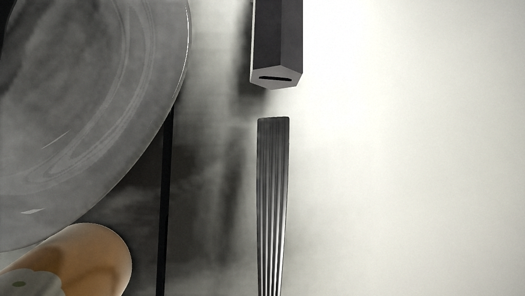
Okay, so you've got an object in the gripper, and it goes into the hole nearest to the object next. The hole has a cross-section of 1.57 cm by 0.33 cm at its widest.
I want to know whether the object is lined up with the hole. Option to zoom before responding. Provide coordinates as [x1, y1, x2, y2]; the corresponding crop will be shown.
[170, 10, 410, 250]
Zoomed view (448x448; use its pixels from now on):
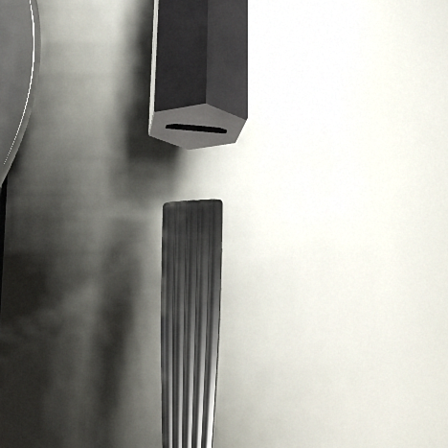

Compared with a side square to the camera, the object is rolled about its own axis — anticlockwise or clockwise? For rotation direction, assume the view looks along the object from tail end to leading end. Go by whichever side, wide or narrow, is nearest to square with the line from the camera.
Anticlockwise

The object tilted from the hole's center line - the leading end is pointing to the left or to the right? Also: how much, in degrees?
0 degrees

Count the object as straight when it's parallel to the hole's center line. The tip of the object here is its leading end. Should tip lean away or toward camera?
toward

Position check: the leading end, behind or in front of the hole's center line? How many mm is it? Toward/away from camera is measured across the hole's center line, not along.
6.4 mm in front

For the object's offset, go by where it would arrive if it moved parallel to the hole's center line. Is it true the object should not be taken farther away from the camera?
No

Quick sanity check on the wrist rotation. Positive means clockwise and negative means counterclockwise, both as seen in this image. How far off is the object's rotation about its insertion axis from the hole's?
-19°

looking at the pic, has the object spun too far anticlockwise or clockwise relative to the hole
anticlockwise

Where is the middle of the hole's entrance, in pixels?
(196, 128)

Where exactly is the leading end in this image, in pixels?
(192, 200)

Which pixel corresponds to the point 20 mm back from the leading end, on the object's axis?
(191, 282)

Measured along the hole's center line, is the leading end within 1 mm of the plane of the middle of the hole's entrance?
No

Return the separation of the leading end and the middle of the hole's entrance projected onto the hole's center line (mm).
21.7

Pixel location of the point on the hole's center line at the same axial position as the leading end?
(194, 209)

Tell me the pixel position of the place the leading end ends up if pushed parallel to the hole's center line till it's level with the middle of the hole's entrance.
(194, 116)

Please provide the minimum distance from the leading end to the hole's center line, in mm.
6.5
